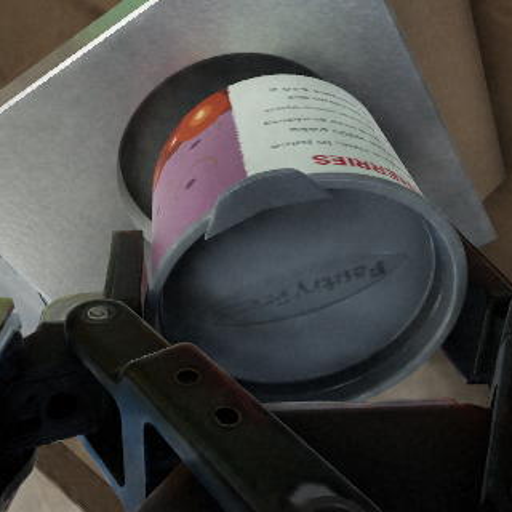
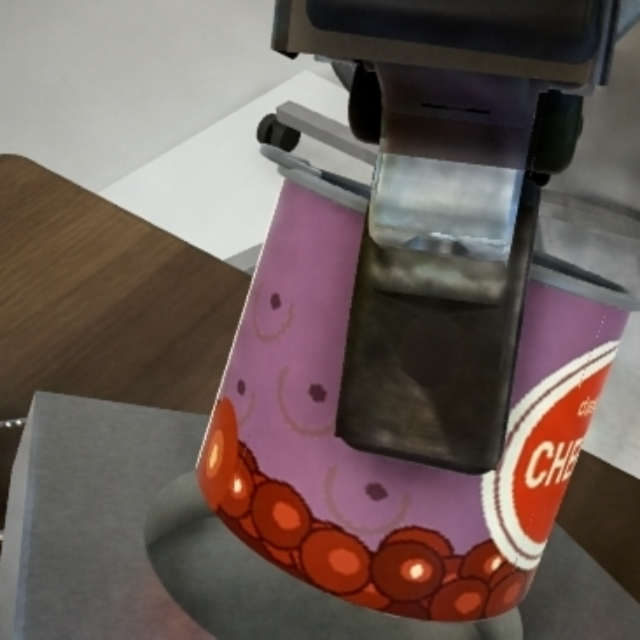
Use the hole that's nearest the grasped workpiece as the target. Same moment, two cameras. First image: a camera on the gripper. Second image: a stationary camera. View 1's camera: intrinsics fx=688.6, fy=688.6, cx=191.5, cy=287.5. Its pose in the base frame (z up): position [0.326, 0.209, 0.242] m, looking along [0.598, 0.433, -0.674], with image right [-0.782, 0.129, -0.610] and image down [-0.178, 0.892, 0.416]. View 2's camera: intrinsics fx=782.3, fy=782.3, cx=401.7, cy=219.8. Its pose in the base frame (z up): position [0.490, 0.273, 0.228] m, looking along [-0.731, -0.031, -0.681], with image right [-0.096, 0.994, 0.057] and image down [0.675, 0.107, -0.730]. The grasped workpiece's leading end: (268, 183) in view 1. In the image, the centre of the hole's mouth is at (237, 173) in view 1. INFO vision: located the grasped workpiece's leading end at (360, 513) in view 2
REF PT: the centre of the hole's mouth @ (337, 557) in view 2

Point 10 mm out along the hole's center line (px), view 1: (240, 191)
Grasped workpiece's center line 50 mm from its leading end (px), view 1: (303, 310)
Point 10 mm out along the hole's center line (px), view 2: (356, 503)
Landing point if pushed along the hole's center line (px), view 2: (351, 538)
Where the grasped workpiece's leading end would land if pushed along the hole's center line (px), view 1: (266, 174)
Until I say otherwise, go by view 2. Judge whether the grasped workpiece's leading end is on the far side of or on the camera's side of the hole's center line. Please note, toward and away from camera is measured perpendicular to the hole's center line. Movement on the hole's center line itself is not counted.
Far side
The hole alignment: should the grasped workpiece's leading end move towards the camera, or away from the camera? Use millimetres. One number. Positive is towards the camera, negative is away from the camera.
7.8
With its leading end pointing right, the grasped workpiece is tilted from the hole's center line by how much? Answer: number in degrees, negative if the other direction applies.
-2.4
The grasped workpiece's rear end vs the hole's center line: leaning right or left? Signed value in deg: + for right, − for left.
2.4
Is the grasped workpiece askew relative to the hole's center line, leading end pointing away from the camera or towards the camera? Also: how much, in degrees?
Towards, 1.2 deg
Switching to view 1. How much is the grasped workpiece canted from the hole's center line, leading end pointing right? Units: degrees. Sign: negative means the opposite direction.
-0.8
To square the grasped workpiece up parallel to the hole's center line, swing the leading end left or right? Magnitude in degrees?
Right, 0.8 deg
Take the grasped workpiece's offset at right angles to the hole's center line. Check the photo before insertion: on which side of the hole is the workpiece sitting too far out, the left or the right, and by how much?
The right, 7.5 mm
